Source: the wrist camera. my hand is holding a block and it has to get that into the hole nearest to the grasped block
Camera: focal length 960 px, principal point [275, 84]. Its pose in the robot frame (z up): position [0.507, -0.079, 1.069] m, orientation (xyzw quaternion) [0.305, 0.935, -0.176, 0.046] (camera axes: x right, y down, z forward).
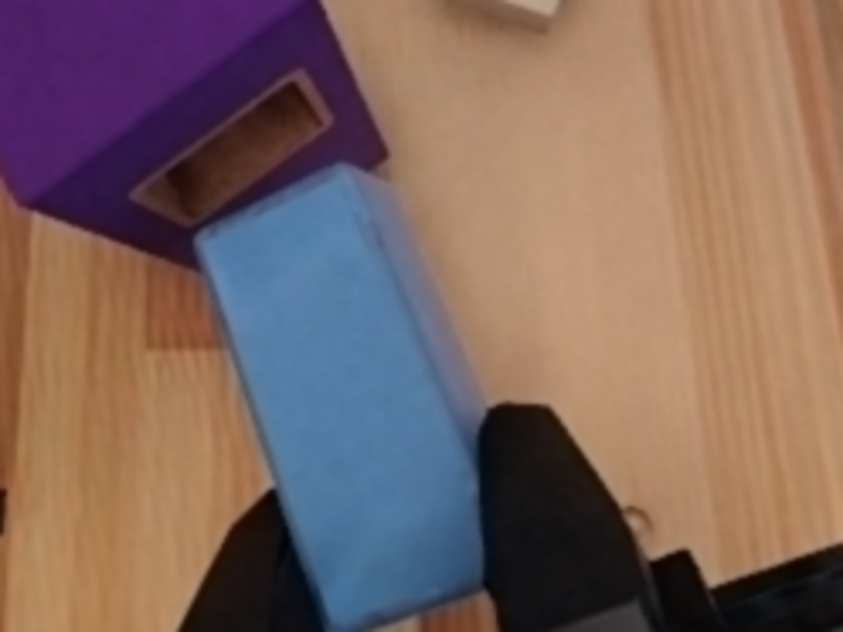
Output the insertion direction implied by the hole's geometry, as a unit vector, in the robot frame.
[0.00, -1.00, 0.00]

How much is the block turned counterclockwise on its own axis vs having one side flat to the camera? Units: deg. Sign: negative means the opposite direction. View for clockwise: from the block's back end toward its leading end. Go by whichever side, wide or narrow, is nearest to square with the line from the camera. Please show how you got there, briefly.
Across its leading end, its midline runs from [223, 240] to [369, 169]
Square to the camera, that would run from [216, 237] to [373, 174]
So it's rolled about 17° counterclockwise
Answer: 17

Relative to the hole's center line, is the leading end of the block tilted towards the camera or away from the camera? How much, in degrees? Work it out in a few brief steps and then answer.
If it were straight, the block would be seen about 76° from end-on
It's seen about 76° from end-on
Its back end leans 76 - 76 = 0°
Answer: 0°

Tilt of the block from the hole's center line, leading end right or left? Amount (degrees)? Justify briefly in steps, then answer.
Leading end at [295, 205]
50 mm back along its center line: [416, 516]
If it were straight, that would be at [486, 477]
The difference has a component of 79.6 px left
At about 6.85 px/mm, that's 79.6 / 6.85 = 11.6 mm
Its back end leans asin(11.6 / 50) = 13° that way, so its leading end points right
Answer: right, 13°

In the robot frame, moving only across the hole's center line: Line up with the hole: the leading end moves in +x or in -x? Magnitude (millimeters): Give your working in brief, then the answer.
Move right ≈ -2.7 mm, along [-1.00, 0.00, -0.04]
Move away from the camera ≈ 0.0 mm, along [0.04, 0.00, -1.00]
x: -2.7 × -1.0 + 0.0 × 0.04 = 2.7 mm
Answer: +x, 2.7 mm

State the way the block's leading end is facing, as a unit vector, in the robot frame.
[-0.23, -0.97, -0.01]

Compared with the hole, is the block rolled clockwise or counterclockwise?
counterclockwise

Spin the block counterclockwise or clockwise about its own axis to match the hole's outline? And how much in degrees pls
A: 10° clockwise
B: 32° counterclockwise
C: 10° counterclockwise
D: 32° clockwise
A
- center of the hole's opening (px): [240, 155]
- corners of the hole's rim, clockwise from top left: [140, 190], [293, 77], [324, 125], [195, 220]
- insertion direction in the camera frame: [-0.55, -0.75, 0.36]
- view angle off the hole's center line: 71°
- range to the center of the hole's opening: 16.4 cm
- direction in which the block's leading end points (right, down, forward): [-0.35, -0.86, 0.36]
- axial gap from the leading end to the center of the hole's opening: 12.7 mm
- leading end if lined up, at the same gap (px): [281, 215]
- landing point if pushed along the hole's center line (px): [253, 146]
